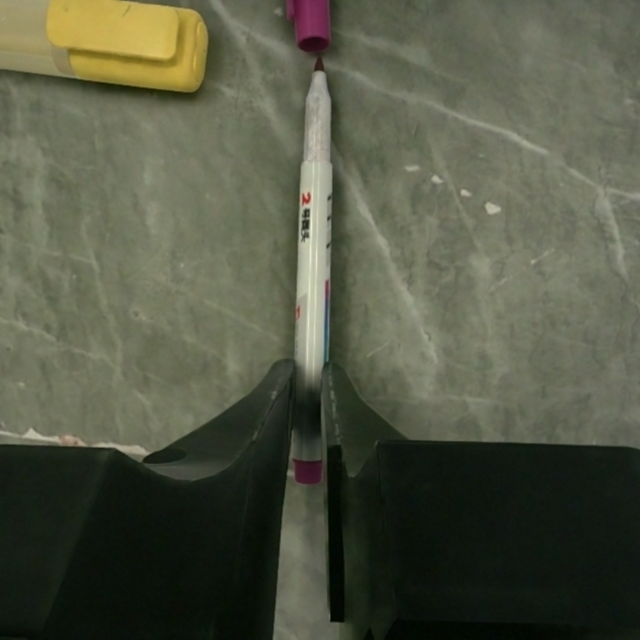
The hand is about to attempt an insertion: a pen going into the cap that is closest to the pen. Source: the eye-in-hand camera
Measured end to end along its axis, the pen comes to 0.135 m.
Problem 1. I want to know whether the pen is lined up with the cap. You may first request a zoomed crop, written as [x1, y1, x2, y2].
[240, 10, 400, 170]
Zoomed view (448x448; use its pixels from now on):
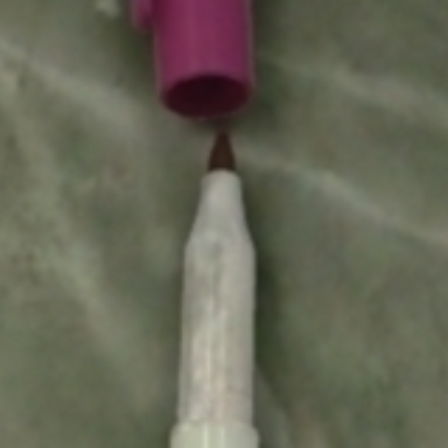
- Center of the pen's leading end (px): (222, 133)
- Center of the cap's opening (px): (206, 96)
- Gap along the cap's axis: 3.4 mm
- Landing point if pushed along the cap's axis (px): (220, 102)
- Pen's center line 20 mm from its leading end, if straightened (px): (234, 312)

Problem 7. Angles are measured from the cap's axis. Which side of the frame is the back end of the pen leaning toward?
Left

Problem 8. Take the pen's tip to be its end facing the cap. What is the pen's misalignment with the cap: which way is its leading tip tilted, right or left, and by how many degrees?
Right, 5 degrees

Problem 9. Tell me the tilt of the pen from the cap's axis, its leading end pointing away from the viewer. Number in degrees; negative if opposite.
7

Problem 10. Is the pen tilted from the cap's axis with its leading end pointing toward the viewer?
No

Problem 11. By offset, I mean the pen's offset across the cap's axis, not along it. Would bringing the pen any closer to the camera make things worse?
No

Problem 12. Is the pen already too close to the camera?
No
